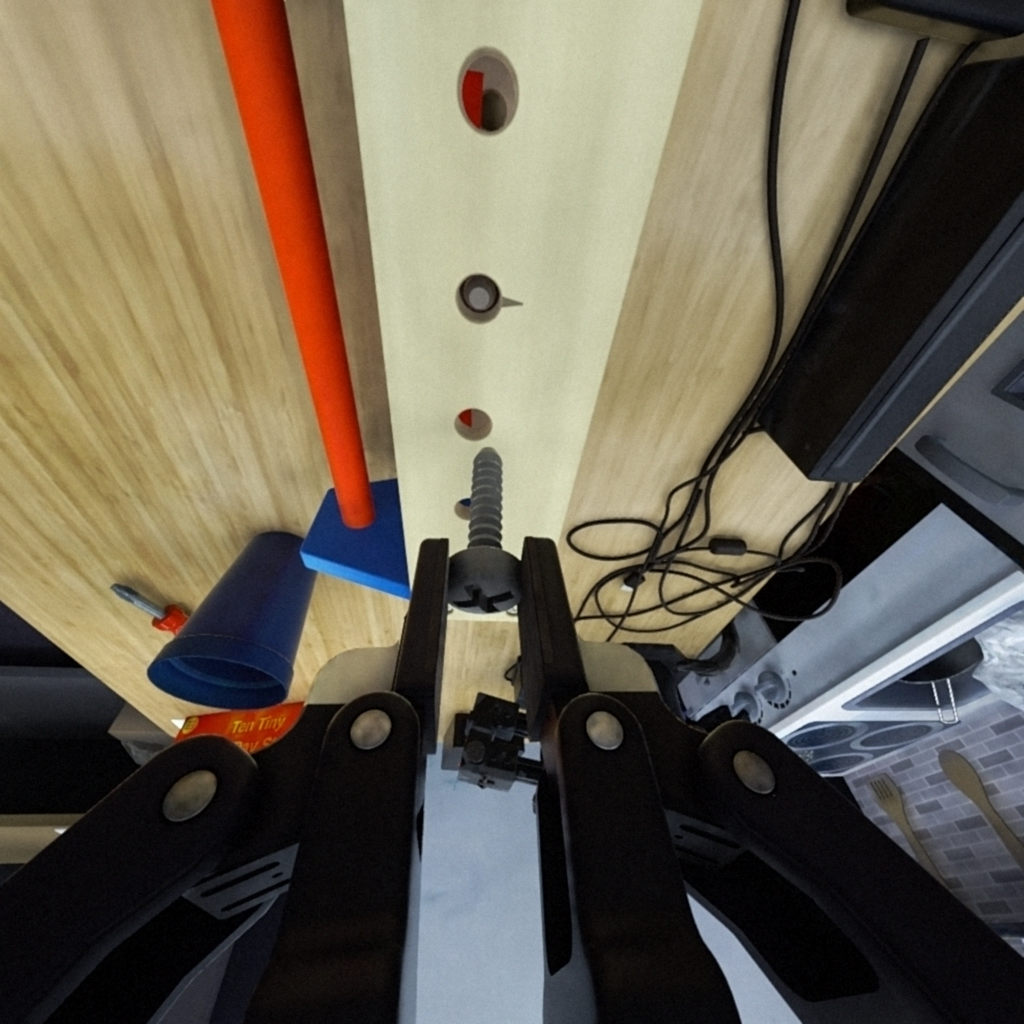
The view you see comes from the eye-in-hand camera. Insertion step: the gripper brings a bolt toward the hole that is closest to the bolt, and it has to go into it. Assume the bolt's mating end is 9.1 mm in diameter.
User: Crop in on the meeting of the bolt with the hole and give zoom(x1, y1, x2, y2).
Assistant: zoom(380, 360, 580, 560)
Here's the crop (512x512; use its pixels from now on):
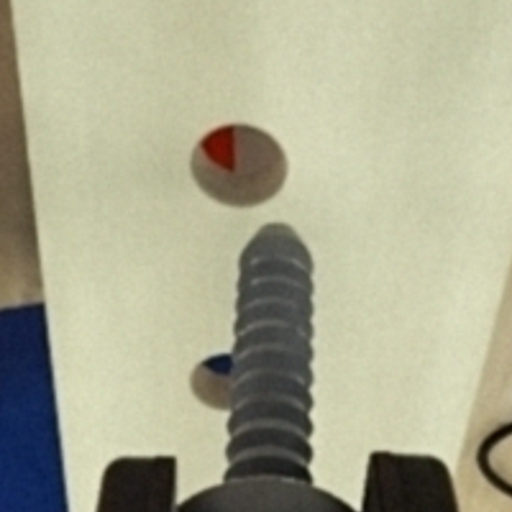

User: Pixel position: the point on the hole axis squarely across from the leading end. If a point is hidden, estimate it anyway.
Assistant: [233, 248]

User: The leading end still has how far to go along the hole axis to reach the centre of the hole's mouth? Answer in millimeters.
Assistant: 19 mm

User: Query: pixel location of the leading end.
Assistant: [277, 239]

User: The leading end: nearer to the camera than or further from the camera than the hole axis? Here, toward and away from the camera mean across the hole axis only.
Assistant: Nearer

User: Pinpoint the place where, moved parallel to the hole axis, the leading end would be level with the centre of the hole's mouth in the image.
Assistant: [278, 158]

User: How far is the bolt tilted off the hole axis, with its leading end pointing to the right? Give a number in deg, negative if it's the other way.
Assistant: 0

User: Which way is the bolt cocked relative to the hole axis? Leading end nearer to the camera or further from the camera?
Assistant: Nearer

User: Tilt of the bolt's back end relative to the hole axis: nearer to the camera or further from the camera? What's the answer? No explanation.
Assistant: Further

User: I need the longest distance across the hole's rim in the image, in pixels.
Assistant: 91 px

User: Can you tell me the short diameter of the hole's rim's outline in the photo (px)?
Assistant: 78 px

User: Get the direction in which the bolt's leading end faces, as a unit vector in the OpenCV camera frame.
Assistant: [-0.01, -0.77, 0.63]

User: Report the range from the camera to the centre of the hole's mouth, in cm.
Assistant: 14.4 cm

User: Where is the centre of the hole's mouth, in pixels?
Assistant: [239, 167]

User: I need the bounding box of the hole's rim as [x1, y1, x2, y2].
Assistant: [194, 126, 284, 205]
